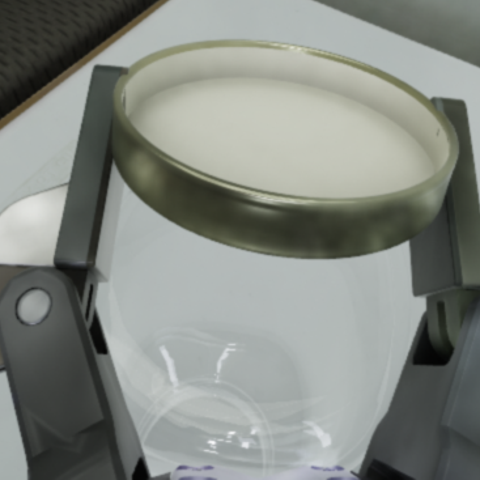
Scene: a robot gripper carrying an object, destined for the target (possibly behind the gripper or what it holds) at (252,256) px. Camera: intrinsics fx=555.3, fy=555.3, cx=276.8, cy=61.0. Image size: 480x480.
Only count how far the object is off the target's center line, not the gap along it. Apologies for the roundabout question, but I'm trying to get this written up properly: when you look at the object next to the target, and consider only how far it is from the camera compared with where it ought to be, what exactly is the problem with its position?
It's too far from the camera
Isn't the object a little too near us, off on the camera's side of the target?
No
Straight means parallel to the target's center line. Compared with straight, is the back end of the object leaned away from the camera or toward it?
Away from the camera
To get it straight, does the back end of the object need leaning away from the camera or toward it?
Toward the camera
